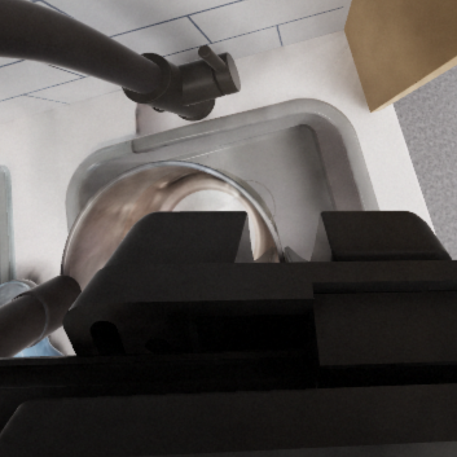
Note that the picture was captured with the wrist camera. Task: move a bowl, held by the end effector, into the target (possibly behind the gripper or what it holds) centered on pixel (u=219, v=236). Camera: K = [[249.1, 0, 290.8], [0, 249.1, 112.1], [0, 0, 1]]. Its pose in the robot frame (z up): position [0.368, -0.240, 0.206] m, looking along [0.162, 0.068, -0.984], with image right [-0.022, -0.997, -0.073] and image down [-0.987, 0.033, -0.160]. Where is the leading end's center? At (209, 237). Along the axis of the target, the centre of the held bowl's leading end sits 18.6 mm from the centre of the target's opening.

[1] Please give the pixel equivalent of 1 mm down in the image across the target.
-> 1.4
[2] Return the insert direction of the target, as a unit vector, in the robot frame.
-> [0.00, 0.00, -1.00]
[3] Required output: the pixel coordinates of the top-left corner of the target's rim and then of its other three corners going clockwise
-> (72, 167), (333, 98), (397, 319), (93, 391)
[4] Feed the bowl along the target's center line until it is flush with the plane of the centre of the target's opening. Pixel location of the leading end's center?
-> (219, 229)
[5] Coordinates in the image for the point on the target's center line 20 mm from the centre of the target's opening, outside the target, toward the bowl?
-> (209, 246)
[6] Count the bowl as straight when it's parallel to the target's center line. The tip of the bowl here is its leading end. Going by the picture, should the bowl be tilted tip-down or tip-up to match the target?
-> tip-down
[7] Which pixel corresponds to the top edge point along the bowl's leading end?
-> (210, 177)
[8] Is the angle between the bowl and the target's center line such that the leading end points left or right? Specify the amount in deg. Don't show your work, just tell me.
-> Right, 1.0°
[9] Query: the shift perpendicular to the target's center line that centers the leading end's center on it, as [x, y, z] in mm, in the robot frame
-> [-5.3, -0.7, 0.0]
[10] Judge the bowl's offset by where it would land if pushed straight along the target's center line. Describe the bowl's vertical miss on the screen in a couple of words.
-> Too far up
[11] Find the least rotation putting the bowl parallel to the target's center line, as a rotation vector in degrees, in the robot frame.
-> [1, 5, 0]
